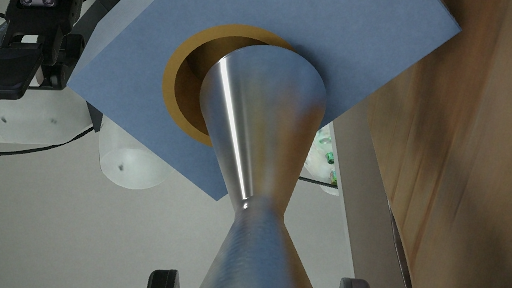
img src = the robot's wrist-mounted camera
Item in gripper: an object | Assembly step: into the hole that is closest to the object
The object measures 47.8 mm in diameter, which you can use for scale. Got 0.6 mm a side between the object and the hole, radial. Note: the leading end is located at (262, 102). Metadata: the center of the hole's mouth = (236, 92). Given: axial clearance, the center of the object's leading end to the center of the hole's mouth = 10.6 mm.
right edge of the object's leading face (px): (326, 104)
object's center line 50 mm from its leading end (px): (260, 188)
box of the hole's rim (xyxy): [174, 36, 297, 141]
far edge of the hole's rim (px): (236, 142)
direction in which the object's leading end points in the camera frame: [0.03, -0.59, 0.81]
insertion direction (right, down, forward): [0.00, -0.60, 0.80]
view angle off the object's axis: 32°
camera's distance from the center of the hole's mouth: 22.6 cm
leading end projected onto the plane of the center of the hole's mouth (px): (262, 87)
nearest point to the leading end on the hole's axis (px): (235, 107)
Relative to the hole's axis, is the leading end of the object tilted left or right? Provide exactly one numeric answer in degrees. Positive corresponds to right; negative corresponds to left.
1
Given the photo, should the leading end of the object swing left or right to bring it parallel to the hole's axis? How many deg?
left, 1°
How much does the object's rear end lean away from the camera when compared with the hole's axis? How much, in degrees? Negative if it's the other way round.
-1
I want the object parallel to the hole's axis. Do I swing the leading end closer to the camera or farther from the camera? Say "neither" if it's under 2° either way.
neither
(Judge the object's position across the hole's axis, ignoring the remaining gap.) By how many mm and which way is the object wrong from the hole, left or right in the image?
10.3 mm right
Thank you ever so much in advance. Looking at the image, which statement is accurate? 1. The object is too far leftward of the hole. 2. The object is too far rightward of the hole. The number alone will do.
2
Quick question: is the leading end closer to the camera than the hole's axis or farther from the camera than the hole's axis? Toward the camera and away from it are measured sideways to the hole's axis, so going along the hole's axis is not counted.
closer
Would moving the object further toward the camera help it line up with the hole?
No
